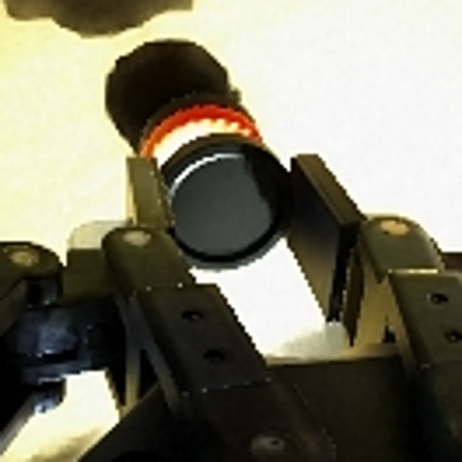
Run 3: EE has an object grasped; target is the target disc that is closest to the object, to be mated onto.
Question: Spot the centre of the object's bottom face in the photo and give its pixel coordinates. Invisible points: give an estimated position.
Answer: (220, 197)
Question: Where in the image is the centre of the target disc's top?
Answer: (206, 172)
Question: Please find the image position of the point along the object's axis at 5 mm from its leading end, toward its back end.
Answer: (223, 207)
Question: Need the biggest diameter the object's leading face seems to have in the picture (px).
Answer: 142
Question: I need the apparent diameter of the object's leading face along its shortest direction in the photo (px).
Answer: 124
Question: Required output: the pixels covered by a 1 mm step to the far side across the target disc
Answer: 3.2
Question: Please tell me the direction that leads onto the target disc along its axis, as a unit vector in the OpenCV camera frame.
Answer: [-0.06, -0.48, 0.88]
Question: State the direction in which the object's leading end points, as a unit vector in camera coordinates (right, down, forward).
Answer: [-0.03, -0.30, 0.95]
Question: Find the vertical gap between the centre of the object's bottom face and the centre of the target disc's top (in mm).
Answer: 18.2
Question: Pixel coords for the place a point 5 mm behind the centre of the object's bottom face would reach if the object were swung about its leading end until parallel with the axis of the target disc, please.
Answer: (224, 211)
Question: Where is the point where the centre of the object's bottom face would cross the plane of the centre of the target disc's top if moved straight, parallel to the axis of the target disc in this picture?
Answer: (206, 152)
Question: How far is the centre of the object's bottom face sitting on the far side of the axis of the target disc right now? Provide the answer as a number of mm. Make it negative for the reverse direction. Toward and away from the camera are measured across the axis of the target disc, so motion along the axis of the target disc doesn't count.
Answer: -5.8
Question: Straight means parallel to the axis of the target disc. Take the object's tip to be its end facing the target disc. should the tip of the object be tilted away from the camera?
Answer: no
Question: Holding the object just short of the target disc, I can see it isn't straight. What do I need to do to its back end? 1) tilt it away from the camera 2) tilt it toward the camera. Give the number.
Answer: 1
